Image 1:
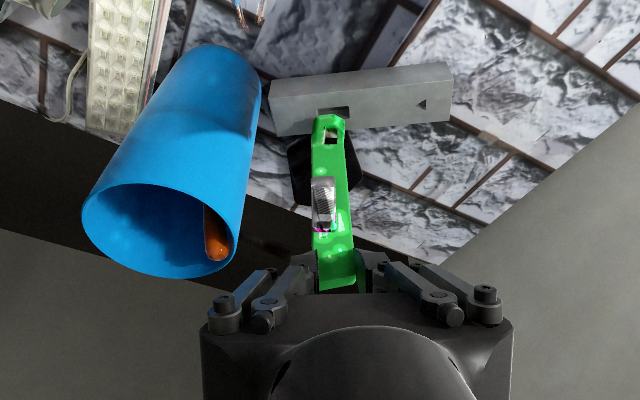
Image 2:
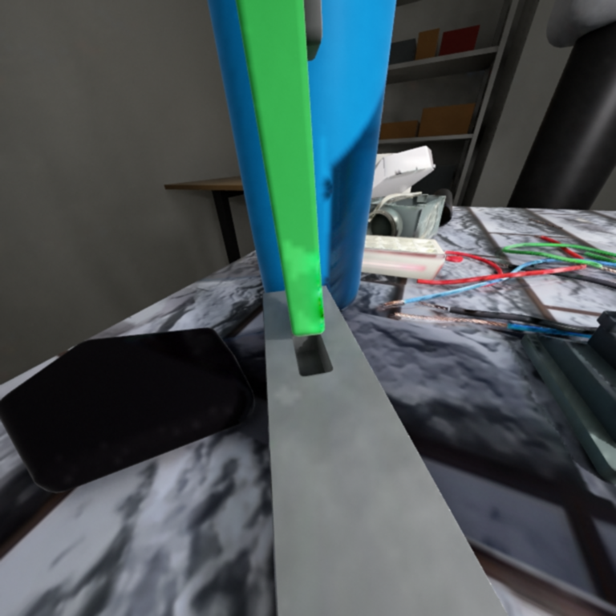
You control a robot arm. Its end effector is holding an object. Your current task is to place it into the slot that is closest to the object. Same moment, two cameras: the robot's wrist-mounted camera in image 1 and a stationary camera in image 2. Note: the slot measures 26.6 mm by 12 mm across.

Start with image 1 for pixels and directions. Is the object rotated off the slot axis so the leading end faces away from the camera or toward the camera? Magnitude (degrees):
Toward, 3 degrees
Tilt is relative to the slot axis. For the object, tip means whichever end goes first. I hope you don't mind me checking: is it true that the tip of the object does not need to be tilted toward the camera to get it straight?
Yes
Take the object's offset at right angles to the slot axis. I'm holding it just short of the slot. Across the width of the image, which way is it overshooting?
To the left.
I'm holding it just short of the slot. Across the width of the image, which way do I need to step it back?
To the right.
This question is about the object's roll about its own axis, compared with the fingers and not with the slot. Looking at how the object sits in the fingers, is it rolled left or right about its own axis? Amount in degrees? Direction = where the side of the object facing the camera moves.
0 degrees
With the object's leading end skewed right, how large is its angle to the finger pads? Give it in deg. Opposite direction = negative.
2
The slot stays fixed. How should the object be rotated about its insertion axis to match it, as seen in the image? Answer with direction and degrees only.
counterclockwise 6 degrees
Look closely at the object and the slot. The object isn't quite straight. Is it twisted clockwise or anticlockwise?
clockwise
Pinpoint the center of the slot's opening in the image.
(332, 113)
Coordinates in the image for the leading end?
(328, 118)
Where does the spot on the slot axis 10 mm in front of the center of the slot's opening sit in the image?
(333, 120)
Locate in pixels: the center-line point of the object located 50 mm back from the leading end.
(328, 161)
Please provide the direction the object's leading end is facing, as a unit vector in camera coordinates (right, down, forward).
[0.01, -0.75, 0.67]
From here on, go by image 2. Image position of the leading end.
(308, 328)
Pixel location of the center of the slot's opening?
(309, 347)
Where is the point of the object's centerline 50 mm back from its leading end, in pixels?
(290, 181)
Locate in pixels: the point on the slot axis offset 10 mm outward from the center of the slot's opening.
(309, 327)
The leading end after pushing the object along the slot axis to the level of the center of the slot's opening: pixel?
(308, 341)
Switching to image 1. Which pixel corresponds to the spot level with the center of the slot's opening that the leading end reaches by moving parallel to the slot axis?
(328, 114)
